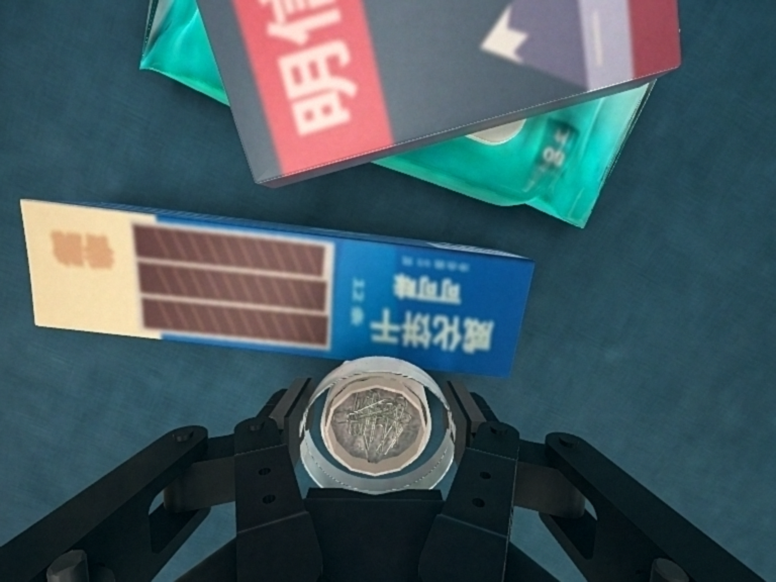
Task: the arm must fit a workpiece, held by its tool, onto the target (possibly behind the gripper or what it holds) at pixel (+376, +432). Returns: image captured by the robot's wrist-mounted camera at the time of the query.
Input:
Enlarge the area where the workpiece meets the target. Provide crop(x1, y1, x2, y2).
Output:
crop(240, 250, 560, 570)
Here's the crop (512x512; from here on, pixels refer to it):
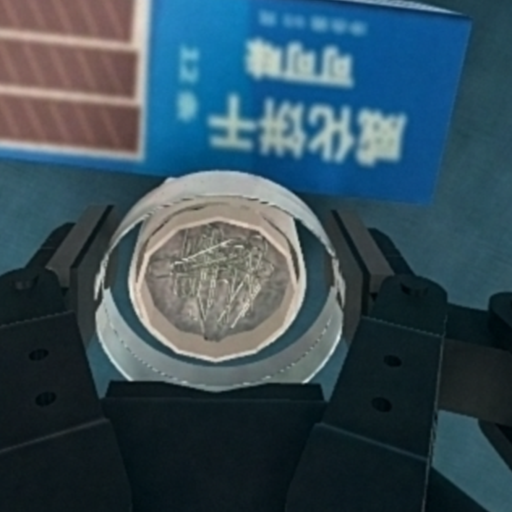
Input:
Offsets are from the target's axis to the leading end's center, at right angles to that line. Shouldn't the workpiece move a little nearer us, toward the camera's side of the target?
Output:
No
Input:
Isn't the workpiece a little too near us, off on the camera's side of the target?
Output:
Yes
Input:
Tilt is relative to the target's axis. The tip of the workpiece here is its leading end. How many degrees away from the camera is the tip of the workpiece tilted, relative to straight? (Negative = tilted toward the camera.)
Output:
-2.0°
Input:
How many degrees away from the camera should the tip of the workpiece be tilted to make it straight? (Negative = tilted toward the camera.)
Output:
2.0°
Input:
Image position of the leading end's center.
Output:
(220, 273)
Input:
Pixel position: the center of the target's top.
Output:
(217, 291)
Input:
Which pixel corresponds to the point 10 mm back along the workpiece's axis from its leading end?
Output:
(220, 299)
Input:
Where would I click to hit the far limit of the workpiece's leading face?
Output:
(219, 367)
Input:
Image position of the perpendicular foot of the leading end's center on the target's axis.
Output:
(216, 354)
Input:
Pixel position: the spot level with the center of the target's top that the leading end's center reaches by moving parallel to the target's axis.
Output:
(220, 221)
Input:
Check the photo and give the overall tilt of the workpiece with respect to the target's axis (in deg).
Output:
2.1°
